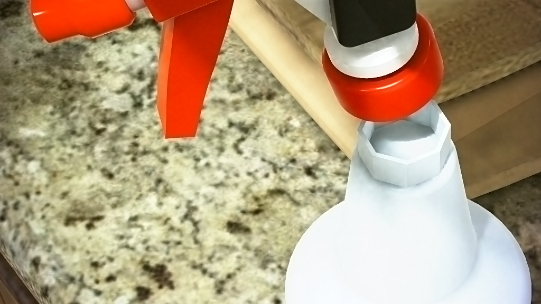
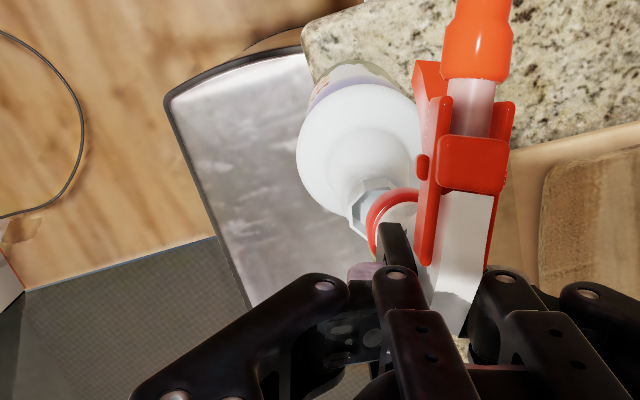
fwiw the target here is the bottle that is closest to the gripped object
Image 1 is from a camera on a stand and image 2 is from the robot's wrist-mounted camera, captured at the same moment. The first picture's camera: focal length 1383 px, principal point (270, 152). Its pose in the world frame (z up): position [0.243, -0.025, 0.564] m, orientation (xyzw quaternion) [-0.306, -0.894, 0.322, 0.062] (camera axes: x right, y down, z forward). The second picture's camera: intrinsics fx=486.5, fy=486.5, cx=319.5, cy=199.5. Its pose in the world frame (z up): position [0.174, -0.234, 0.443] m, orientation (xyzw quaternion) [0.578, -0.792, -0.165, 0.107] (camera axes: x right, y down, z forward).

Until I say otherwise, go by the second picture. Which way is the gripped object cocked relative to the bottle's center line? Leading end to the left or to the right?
left
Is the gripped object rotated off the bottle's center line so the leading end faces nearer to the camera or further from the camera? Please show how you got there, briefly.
If it were straight, the gripped object would be seen about 27° from end-on
It's seen about 16° from end-on
Its rear end leans 27 - 16 = 11° nearer to the camera, so its leading end points further from the camera
Answer: further
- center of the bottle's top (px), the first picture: (403, 127)
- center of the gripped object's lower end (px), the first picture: (387, 75)
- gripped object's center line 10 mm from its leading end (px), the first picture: (380, 55)
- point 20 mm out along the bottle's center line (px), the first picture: (403, 83)
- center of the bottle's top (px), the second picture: (377, 214)
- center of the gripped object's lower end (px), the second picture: (404, 225)
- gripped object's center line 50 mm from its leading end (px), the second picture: (427, 261)
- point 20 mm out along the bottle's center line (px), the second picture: (382, 234)
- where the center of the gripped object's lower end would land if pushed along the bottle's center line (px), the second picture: (400, 212)
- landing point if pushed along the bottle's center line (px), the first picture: (388, 104)
